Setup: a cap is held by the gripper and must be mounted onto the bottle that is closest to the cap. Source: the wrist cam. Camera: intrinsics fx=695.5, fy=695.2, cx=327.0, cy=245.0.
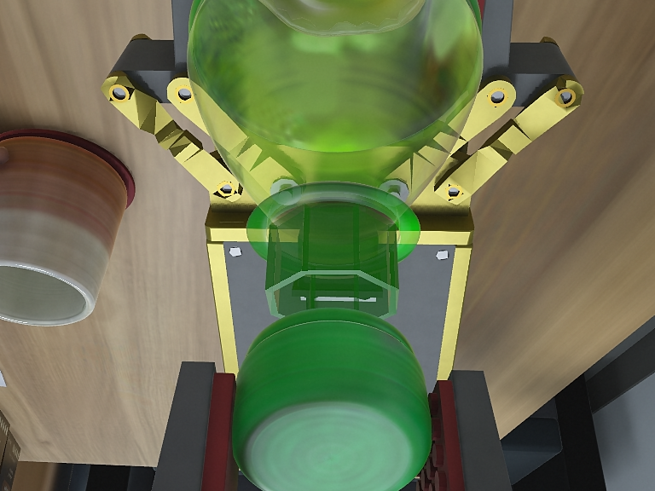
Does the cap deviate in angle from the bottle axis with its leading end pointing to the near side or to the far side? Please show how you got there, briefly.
If it were straight, the cap would be seen about 68° from end-on
It's seen about 47° from end-on
Its back end leans 68 - 47 = 21° to the near side, so its leading end points to the far side
Answer: far side

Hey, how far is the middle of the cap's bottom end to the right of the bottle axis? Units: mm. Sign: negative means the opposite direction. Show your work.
Leading end at [330, 369], bottle at [332, 302]
Gap along the axis ≈ 13.4 mm
Pushed straight on, it lands at [330, 296]
Its miss has a component of 1.7 px left
Scale that way ≈ 5.73 px/mm
Offset = 1.7 / 5.73 = 0.3 mm
Answer: -0.3

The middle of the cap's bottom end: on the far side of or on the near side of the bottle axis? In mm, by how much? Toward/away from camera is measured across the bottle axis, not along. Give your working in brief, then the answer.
Leading end at [330, 369], bottle at [332, 302]
Gap along the axis ≈ 13.4 mm
Pushed straight on, it lands at [330, 296]
Its miss has a component of 5.9 px to the near side
Scale that way ≈ 2.63 px/mm
Offset = 5.9 / 2.63 = 2.2 mm
Answer: 2.2 mm to the near side

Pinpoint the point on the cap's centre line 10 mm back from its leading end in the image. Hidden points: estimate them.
[330, 419]

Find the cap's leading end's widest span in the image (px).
172

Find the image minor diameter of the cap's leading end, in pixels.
119

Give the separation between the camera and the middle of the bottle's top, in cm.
12.3 cm
